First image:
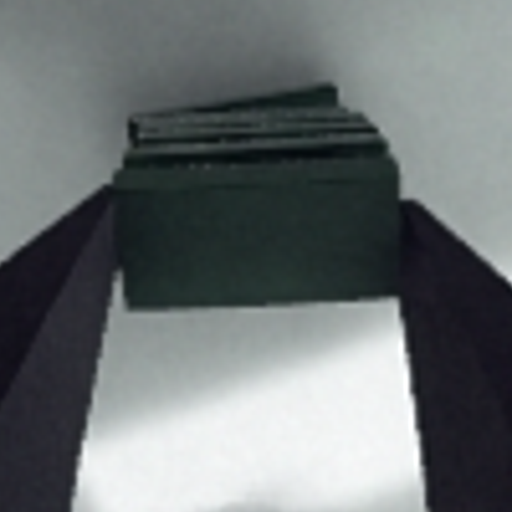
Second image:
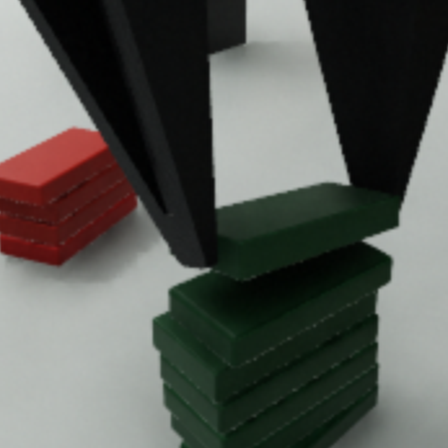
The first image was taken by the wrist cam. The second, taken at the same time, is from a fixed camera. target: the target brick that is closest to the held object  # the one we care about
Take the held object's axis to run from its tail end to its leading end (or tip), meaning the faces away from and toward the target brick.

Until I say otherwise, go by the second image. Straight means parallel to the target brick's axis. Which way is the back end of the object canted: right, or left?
It's canted left.
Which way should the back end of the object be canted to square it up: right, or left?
It should be canted right.
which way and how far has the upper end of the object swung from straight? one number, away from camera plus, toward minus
+13°
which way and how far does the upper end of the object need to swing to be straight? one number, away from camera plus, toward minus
-13°
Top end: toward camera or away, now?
away
